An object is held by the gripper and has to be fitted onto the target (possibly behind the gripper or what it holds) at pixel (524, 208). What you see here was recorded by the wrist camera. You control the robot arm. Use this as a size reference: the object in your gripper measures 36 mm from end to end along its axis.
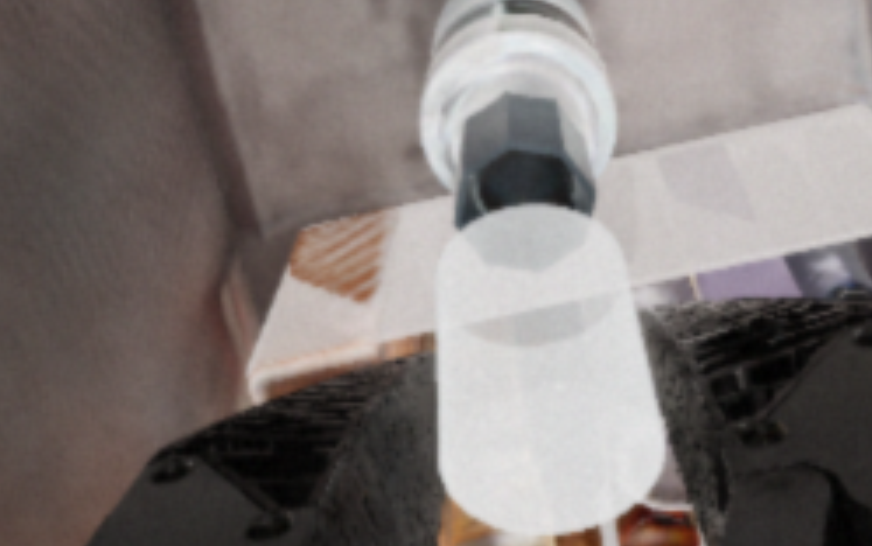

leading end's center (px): [530, 278]
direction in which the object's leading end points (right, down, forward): [-0.05, -0.48, 0.87]
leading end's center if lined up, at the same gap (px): [527, 253]
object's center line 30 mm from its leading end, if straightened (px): [538, 388]
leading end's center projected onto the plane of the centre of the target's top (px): [527, 231]

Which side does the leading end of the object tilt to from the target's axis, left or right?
left

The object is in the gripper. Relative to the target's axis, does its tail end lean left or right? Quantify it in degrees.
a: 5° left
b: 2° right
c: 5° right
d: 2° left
b

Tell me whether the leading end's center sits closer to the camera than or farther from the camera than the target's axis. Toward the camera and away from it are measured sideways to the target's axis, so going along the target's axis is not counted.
farther

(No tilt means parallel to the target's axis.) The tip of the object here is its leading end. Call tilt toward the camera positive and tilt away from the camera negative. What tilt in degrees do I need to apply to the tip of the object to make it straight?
-15°
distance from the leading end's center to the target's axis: 4.5 mm
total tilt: 15°
